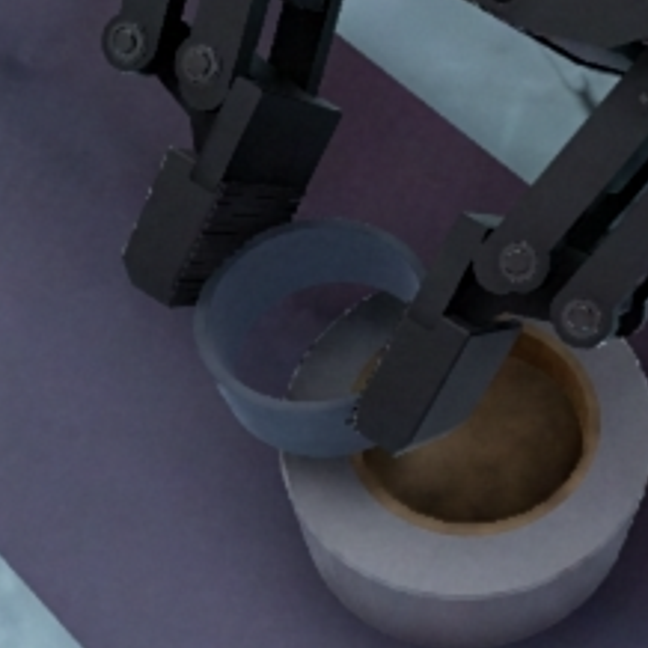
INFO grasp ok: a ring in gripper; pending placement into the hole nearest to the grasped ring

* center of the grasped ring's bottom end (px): (335, 360)
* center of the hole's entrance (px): (476, 417)
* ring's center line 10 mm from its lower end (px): (323, 326)
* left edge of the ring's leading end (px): (222, 373)
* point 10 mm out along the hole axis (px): (477, 384)
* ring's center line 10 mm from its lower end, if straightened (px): (328, 323)
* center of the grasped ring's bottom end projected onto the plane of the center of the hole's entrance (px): (338, 370)

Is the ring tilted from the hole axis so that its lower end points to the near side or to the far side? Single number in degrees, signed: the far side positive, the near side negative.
3

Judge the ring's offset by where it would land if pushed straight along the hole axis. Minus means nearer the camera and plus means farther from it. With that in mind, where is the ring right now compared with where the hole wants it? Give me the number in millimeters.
+10.1 mm

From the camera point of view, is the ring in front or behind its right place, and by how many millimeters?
Behind, 10.1 mm

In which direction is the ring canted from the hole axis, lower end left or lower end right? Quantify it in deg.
right, 3°

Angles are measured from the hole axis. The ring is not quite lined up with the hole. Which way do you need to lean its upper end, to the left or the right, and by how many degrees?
To the right, 3°

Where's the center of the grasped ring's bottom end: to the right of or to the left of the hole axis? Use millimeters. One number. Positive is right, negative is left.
-18.6

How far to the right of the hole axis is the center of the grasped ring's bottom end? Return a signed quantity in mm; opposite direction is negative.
-18.6
